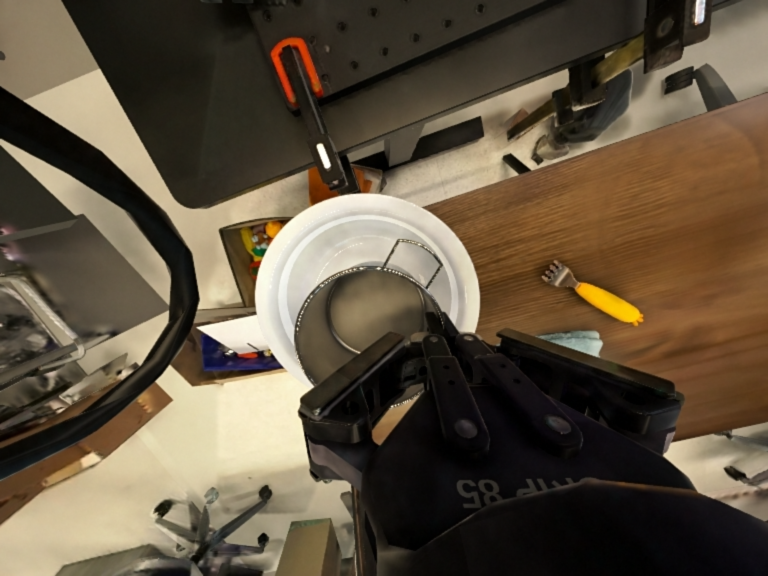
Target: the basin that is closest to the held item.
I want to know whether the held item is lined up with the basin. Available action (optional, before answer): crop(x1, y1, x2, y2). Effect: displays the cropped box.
crop(200, 50, 640, 490)
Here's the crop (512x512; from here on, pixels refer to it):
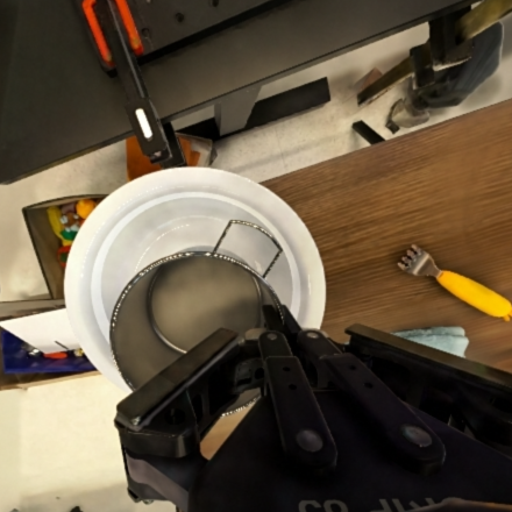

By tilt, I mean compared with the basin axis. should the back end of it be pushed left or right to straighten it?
right

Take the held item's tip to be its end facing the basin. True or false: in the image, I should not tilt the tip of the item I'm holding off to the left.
False

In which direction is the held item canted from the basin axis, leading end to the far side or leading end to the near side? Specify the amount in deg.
Far side, 6°

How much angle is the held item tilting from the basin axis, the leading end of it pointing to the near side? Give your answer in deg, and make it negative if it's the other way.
-6

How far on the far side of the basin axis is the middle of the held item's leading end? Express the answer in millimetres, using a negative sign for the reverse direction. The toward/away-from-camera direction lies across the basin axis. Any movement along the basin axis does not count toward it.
-5

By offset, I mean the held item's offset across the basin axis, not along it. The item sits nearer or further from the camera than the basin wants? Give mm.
Nearer, 5 mm.

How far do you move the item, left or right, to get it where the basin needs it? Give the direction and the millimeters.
8 mm left

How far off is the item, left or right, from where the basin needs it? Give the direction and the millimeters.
8 mm right
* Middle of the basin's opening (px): (194, 303)
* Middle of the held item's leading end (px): (204, 304)
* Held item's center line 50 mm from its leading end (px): (200, 329)
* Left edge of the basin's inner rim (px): (71, 286)
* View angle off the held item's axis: 17°
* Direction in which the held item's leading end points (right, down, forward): [0.02, -0.20, 0.98]
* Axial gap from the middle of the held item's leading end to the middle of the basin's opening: 11 mm
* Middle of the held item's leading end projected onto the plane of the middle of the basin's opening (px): (205, 299)
